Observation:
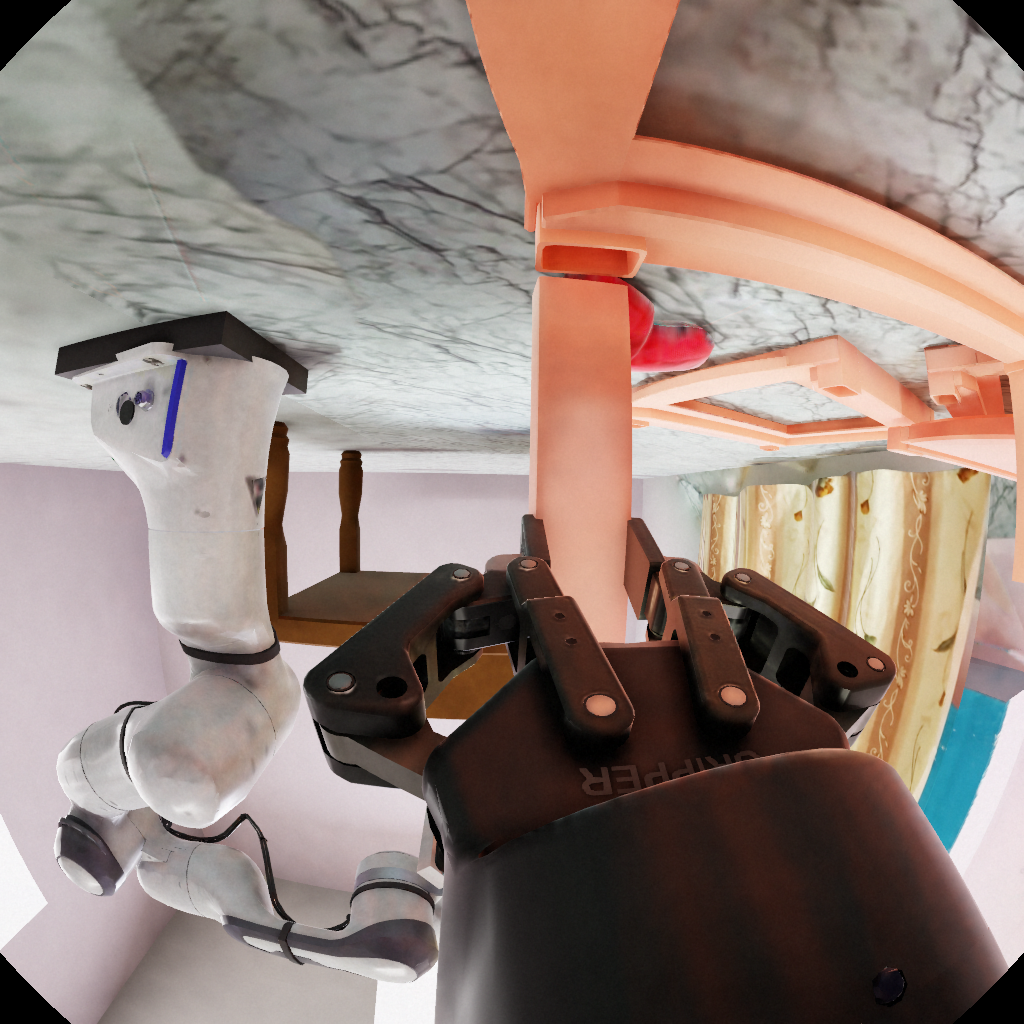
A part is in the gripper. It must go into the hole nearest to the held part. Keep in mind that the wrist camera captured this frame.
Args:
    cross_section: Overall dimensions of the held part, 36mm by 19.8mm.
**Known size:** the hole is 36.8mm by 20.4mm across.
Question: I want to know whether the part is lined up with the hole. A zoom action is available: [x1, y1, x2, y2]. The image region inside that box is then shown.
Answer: [350, 100, 870, 620]
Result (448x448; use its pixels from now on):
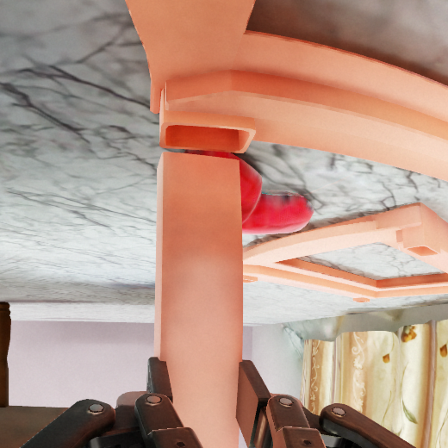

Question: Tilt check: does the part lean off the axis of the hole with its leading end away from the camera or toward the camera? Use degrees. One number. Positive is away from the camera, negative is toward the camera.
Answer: 1

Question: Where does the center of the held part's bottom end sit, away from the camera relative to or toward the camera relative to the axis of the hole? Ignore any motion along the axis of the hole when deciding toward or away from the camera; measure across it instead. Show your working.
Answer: Leading end at (197, 164), hole at (206, 138)
Gap along the axis ≈ 6.7 mm
Pushed straight in, it lands at (197, 152)
Its miss has a component of 14.2 px away from the camera
Scale that way ≈ 1.0 px/mm
Offset = 14.2 / 1.0 = 14.2 mm
=> away

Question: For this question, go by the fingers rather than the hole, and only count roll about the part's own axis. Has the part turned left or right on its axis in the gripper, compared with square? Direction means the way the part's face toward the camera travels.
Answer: right

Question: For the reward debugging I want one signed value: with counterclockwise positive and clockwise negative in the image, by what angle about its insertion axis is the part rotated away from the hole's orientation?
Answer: -5°

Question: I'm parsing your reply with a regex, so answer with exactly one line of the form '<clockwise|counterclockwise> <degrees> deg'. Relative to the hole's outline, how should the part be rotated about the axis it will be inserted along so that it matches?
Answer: counterclockwise 5 deg

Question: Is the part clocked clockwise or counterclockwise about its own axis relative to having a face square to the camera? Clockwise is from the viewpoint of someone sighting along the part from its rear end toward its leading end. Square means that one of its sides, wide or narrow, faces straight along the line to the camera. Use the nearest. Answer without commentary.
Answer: clockwise

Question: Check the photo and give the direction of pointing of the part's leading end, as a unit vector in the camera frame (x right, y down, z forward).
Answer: [0.02, -1.00, -0.01]

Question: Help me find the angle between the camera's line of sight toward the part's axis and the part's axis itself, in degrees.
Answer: 63 degrees

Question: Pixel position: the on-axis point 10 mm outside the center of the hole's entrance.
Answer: (206, 157)

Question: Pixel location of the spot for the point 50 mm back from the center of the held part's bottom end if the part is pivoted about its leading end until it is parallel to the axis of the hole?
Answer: (198, 266)
